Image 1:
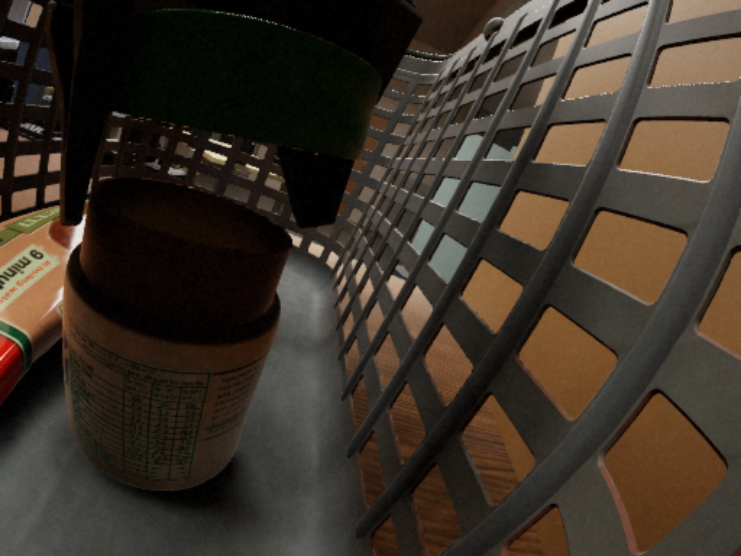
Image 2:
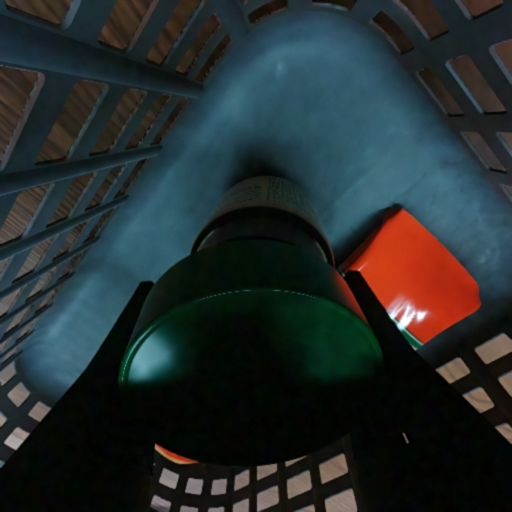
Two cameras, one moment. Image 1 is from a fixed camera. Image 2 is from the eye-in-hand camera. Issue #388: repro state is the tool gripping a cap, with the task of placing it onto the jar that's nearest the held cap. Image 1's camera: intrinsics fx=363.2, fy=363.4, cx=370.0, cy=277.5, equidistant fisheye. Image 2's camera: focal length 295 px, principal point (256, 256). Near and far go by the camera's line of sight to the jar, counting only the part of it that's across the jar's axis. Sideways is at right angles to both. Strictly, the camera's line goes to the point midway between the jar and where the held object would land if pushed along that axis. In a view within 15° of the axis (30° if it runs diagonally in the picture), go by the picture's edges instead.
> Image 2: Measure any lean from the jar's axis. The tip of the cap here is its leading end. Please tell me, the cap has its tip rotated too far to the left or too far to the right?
Too far to the left.

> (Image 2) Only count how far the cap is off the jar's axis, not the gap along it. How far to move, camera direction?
6.5 mm away from the camera.

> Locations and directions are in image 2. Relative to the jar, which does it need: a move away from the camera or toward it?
away

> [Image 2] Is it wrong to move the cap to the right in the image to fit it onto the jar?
No

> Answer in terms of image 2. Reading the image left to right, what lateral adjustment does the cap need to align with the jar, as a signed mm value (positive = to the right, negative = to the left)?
+0.9 mm

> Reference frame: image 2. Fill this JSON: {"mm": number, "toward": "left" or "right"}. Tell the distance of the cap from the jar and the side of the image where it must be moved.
{"mm": 0.9, "toward": "right"}
